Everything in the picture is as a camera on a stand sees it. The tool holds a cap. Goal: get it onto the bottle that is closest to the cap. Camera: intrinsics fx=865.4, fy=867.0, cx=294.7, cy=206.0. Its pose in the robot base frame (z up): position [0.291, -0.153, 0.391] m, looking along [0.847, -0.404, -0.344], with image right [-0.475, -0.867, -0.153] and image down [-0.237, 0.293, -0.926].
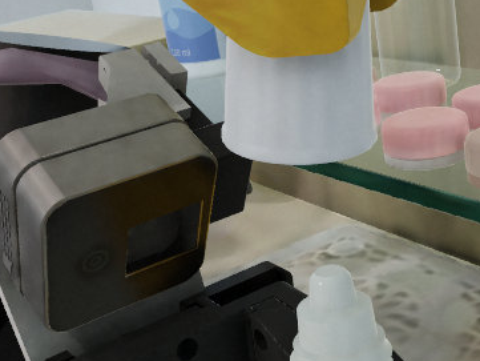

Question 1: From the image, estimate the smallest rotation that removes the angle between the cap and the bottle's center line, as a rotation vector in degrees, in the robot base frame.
[-6, 7, 0]
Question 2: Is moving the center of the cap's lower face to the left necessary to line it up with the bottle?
no
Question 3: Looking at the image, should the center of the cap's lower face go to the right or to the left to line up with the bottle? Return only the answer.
right
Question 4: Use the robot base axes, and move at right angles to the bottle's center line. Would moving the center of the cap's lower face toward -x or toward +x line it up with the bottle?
-x
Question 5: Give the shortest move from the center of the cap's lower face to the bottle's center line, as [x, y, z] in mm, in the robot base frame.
[-1.4, -0.9, 0.0]
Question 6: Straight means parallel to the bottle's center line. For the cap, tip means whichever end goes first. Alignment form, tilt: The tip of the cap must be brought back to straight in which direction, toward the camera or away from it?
The tip must be brought back 3° toward the camera.
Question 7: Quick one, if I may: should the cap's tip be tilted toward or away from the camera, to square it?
Toward
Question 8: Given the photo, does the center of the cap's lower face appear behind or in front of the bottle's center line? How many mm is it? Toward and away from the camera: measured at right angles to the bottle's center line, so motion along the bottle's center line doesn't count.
0.9 mm behind
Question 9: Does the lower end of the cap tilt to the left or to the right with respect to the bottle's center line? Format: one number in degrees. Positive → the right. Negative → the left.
-8
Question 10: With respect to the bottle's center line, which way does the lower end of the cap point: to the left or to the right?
left
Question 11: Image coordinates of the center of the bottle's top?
[328, 270]
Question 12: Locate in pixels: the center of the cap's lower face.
[299, 138]
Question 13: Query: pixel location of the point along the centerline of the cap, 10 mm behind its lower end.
[299, 77]
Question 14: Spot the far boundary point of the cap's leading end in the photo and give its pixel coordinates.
[296, 115]
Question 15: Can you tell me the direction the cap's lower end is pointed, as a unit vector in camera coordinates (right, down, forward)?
[0.01, 0.92, 0.40]
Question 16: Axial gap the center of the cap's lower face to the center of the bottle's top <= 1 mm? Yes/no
no
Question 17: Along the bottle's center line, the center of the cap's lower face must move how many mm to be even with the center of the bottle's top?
23.3 mm
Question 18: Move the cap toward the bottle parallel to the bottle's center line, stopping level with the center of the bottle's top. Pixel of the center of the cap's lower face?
[320, 269]
